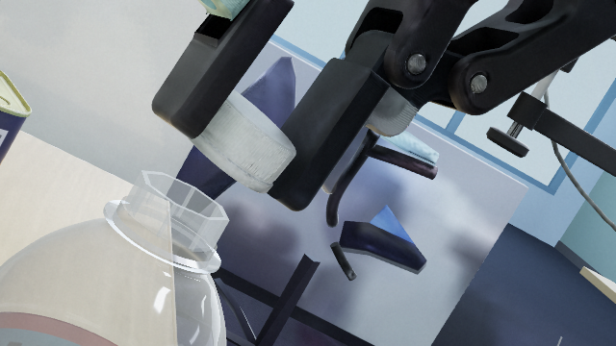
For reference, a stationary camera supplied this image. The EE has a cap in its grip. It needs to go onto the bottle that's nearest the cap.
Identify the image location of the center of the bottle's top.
(185, 195)
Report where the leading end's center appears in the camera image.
(220, 153)
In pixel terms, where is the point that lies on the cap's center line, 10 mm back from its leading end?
(247, 121)
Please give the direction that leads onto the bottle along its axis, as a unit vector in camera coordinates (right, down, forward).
[-0.49, 0.85, 0.16]
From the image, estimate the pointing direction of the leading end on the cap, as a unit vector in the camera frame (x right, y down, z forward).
[-0.66, 0.74, 0.14]
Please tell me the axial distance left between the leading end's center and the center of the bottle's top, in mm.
12 mm
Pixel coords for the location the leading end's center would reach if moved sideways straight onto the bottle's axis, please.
(210, 150)
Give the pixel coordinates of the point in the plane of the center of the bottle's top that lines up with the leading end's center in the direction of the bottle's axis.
(195, 196)
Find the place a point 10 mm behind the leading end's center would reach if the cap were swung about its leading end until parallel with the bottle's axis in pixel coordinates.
(240, 116)
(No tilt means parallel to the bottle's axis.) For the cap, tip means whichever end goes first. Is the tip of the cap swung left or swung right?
It's swung left.
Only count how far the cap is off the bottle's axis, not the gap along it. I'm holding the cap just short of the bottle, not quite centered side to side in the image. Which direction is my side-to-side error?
Rightward.
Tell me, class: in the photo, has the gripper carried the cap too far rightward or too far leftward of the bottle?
It has carried it too far rightward.
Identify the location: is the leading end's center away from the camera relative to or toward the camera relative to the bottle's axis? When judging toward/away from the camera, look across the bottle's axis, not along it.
away
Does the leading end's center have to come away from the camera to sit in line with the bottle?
no
